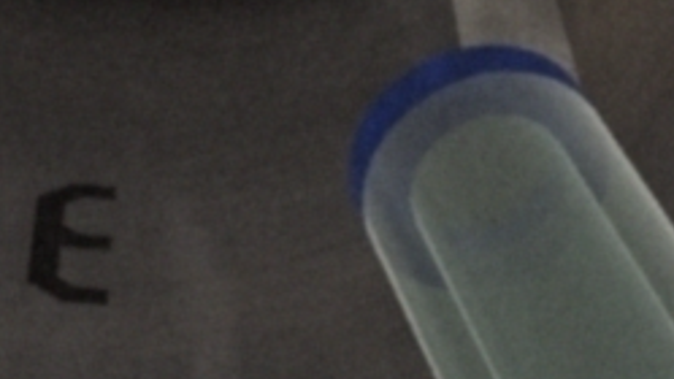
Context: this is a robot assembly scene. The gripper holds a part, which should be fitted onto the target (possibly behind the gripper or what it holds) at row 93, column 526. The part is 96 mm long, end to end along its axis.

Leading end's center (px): (472, 155)
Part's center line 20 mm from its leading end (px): (529, 255)
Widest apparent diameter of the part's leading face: 255 px
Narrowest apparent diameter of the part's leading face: 206 px
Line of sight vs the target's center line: 30.7 degrees
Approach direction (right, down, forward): [-0.19, -0.54, 0.82]
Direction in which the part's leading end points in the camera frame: [-0.37, -0.53, 0.76]
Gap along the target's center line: 9.0 mm
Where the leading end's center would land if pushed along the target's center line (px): (465, 114)
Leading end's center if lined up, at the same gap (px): (535, 134)
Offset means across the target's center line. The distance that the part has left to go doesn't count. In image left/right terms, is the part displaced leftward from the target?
Yes
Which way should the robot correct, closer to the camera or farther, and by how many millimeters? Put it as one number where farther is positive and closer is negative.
-1.0 mm
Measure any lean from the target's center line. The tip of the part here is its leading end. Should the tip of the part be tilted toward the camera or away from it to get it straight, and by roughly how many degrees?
Away from the camera, 2.9°
